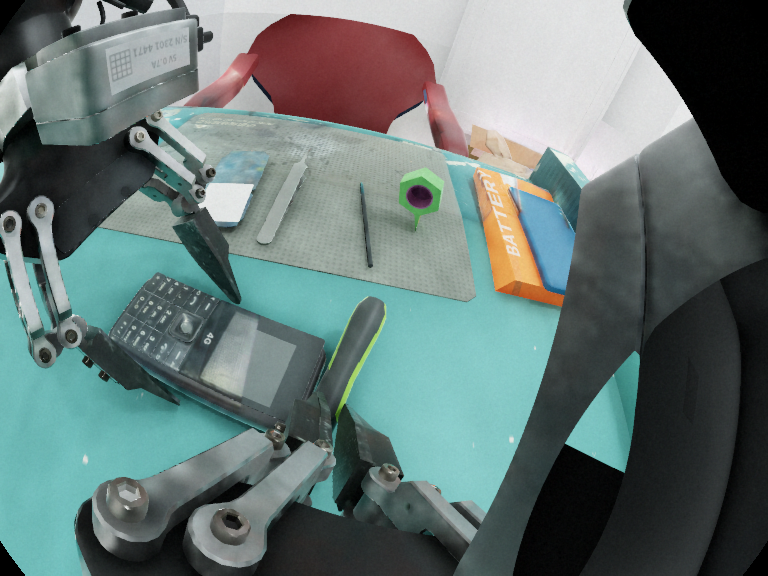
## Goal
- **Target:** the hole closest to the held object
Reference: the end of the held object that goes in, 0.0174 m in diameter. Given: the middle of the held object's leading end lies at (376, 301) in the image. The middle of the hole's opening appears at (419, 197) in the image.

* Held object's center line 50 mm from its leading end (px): (336, 385)
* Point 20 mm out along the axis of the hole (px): (414, 209)
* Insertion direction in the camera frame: [0.28, -0.69, 0.67]
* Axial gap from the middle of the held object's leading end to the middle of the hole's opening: 116 mm
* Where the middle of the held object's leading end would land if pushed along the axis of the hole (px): (419, 197)
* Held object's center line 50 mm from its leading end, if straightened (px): (343, 381)
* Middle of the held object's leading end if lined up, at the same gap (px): (375, 300)

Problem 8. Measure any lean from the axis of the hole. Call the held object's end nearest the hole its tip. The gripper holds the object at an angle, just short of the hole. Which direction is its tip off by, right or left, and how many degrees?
Right, 3 degrees

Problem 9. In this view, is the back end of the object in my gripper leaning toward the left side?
Yes

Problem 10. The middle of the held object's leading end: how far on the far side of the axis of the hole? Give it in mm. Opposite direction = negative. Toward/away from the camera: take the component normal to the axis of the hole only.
0

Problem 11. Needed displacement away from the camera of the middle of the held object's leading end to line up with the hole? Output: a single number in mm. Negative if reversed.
0

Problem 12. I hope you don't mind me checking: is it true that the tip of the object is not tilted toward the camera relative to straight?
No
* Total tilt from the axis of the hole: 15°
